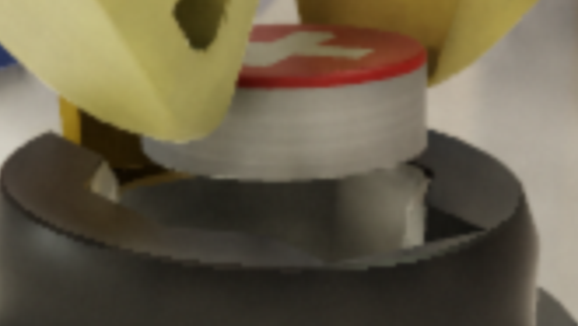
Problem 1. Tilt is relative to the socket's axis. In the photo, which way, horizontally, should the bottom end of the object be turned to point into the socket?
Left

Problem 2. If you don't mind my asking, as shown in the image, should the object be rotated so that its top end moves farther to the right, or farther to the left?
Its top end should move 3° farther to the right.

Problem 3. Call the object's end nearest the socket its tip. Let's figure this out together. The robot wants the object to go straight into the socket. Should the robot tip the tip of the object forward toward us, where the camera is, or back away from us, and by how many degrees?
Back away from us, 5 degrees.

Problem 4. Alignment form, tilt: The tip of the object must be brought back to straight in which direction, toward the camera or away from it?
The tip must be brought back 5° away from the camera.
